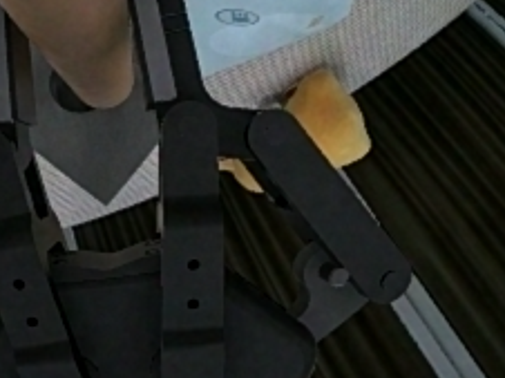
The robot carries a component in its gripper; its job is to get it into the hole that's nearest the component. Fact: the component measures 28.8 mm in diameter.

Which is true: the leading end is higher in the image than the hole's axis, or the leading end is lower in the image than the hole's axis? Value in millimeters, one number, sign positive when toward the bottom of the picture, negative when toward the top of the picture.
+0.2
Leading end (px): (103, 79)
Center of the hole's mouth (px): (79, 83)
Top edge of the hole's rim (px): (80, 54)
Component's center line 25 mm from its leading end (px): (99, 71)
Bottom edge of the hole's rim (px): (79, 113)
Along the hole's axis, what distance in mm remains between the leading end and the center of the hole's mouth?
Unclear from nearly end-on: roughly 0 to 26 mm. A side view would settle it.
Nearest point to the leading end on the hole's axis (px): (76, 79)
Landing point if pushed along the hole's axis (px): (105, 83)
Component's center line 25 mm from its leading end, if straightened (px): (99, 71)
